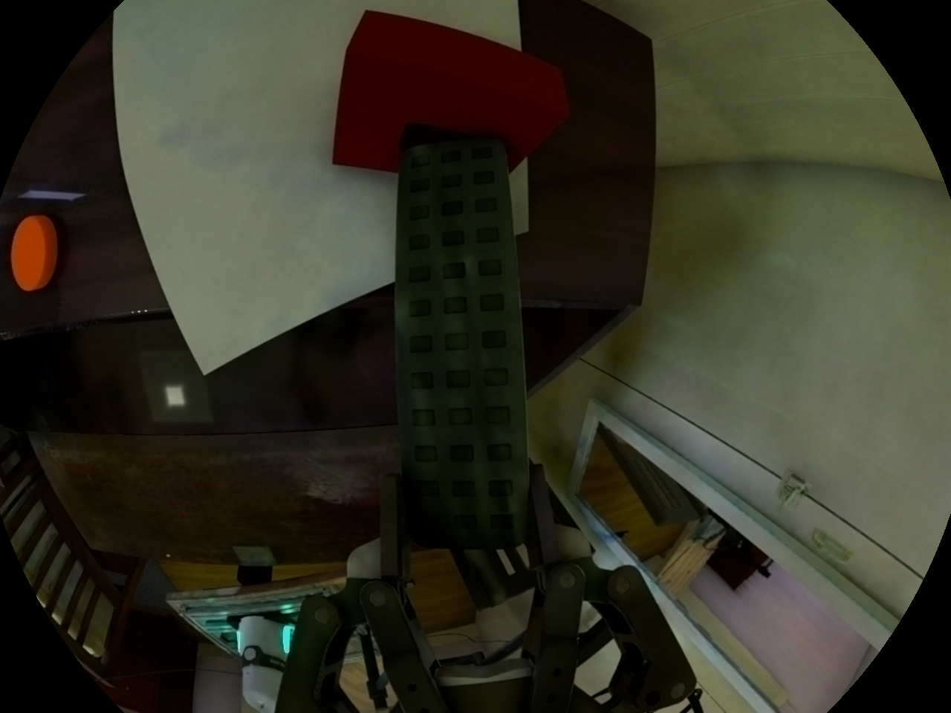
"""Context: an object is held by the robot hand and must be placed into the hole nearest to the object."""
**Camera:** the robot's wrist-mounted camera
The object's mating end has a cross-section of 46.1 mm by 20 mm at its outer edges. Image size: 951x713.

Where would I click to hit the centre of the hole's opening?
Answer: [453, 147]

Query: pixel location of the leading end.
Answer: [454, 151]

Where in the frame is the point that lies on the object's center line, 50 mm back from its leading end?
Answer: [456, 249]

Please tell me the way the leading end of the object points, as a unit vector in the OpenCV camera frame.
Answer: [-0.04, -1.00, 0.08]

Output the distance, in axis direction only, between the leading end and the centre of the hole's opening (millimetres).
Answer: 2.4 mm

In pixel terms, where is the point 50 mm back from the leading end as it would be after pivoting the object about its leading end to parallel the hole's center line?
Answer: [449, 248]

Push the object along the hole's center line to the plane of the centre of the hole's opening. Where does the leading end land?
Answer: [454, 147]

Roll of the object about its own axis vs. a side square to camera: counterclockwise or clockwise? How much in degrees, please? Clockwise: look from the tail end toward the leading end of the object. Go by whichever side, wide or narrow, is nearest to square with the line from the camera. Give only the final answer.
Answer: Counterclockwise, 9°

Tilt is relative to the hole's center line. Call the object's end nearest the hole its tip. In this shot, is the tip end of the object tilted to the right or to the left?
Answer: It's tilted to the left.

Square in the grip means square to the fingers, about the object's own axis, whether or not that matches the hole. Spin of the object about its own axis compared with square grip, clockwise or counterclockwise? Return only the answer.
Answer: Counterclockwise

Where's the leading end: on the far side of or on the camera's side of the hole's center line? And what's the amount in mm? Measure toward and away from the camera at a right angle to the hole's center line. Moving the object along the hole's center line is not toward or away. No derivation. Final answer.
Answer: Camera's side, 0.4 mm

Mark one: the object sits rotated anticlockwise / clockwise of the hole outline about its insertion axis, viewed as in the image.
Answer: anticlockwise

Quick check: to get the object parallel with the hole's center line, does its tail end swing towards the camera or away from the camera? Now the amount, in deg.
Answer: 0°
